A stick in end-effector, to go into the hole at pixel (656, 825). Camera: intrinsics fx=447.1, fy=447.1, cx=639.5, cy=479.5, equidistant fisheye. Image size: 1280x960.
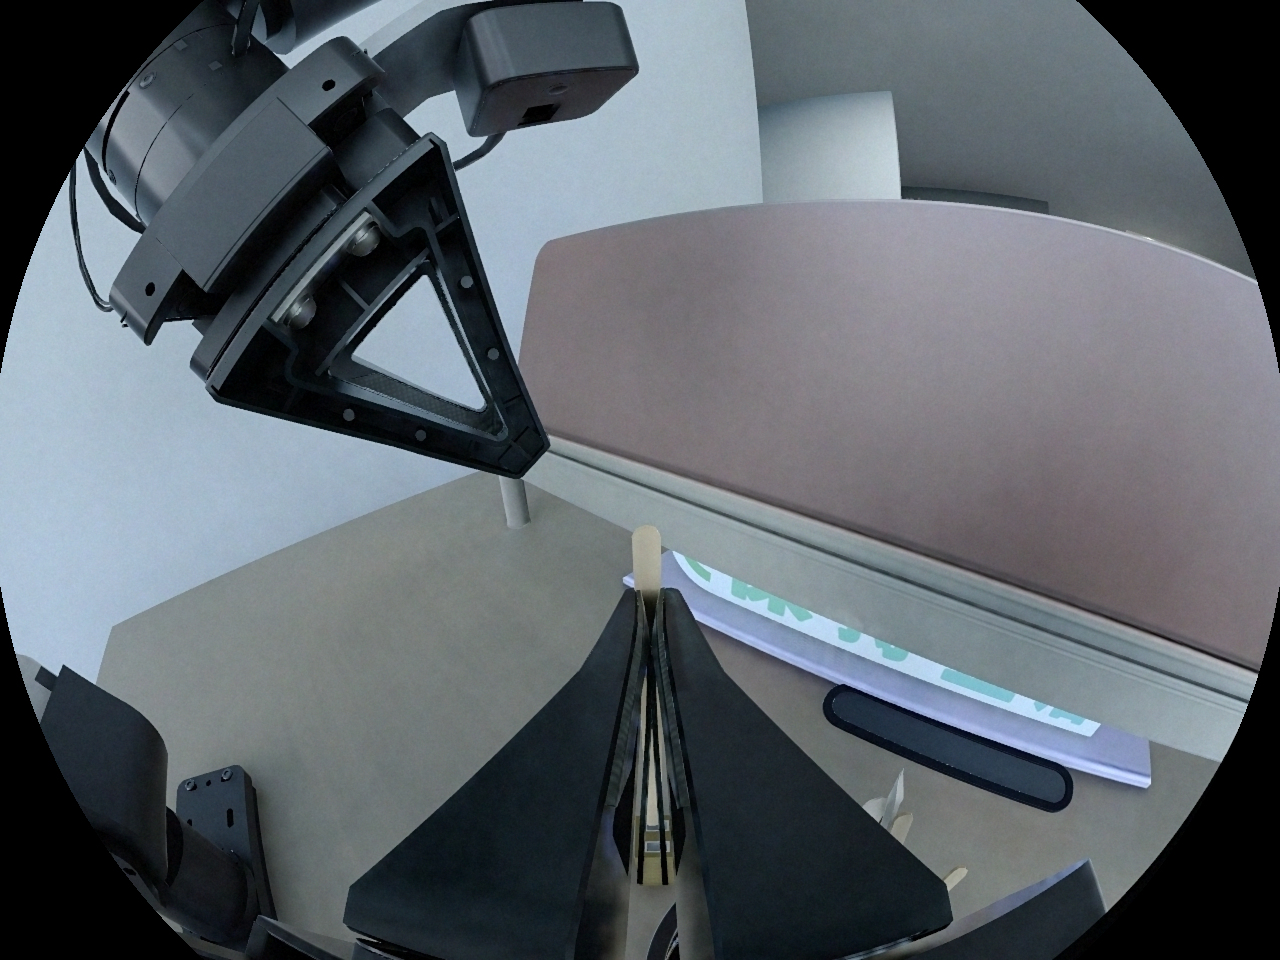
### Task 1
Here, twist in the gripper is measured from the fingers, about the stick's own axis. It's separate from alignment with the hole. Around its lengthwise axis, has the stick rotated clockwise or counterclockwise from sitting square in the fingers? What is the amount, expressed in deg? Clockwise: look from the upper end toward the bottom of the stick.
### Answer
counterclockwise, 8°
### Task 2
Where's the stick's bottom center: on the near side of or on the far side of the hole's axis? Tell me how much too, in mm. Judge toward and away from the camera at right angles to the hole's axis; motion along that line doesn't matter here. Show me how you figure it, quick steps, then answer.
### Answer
Bottom at x=654, y=824, hole at x=656, y=825
Gap along the axis ≈ 17.2 mm
Pushed straight in, it lands at x=654, y=837
Its miss has a component of 11.5 px to the near side
Scale that way ≈ 1.94 px/mm
Offset = 11.5 / 1.94 = 5.9 mm
Answer: near side, 5.9 mm
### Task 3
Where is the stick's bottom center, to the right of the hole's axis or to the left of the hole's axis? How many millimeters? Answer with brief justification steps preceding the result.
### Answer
Bottom at x=654, y=824, hole at x=656, y=825
Gap along the axis ≈ 17.2 mm
Pushed straight in, it lands at x=654, y=837
Its miss has a component of 2.6 px left
Scale that way ≈ 2.3 px/mm
Offset = 2.6 / 2.3 = 1.1 mm
Answer: left, 1.1 mm
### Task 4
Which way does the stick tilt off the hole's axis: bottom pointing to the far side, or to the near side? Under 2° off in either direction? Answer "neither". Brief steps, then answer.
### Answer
Bottom at x=654, y=824
50 mm back along its center line: x=652, y=767
If it were straight, that would be at x=651, y=770
The difference has a component of 3.1 px to the far side
At about 2.55 px/mm, that's 3.1 / 2.55 = 1.2 mm
Its upper end leans asin(1.2 / 50) = 1° that way, so its bottom points to the near side
Answer: neither
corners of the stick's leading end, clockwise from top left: x=647, y=823, x=659, y=821, x=660, y=824, x=648, y=826
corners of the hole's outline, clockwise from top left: x=646, y=821, x=666, y=821, x=666, y=829, x=646, y=830
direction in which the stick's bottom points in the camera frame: [0.03, 0.92, 0.39]
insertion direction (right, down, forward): [0.04, 0.91, 0.41]
